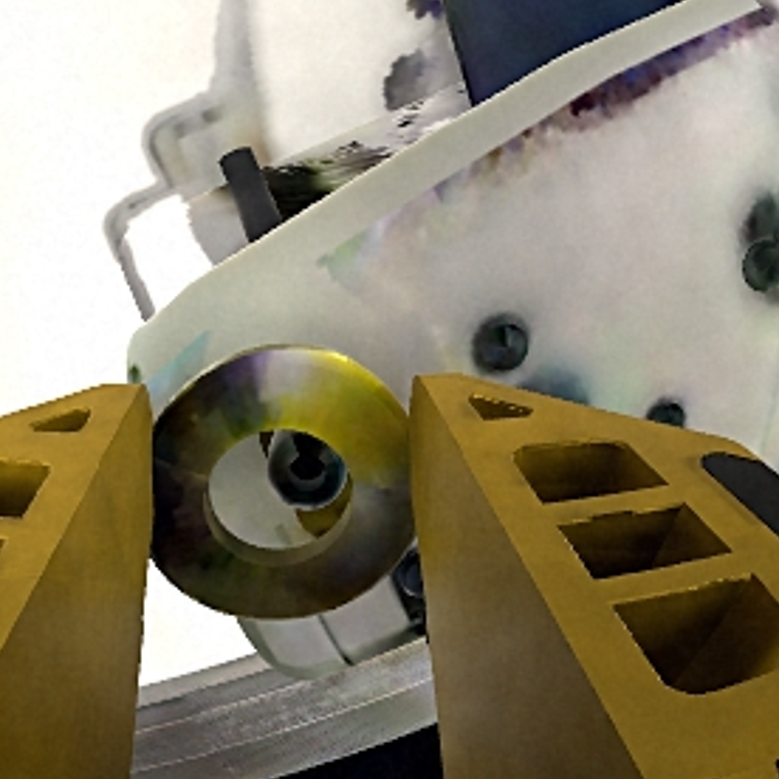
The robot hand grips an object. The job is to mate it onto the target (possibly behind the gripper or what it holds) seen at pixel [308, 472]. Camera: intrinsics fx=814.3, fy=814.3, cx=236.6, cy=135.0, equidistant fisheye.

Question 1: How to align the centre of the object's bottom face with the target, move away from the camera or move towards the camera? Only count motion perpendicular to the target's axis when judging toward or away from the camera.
Away
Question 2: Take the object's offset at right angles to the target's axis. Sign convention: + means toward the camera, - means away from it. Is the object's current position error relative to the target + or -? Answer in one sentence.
The error is +.
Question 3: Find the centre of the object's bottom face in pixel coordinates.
(276, 483)
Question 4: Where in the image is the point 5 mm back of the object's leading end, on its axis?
(276, 498)
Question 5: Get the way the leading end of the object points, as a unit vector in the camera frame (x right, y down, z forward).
[0.05, 0.06, 1.00]
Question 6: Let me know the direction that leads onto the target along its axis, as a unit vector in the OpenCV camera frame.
[0.07, 0.14, 0.99]
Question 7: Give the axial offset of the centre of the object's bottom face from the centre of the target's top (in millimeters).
11 mm
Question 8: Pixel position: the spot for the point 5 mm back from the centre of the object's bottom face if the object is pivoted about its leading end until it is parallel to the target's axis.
(276, 494)
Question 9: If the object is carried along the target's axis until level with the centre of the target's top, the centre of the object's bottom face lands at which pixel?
(278, 460)
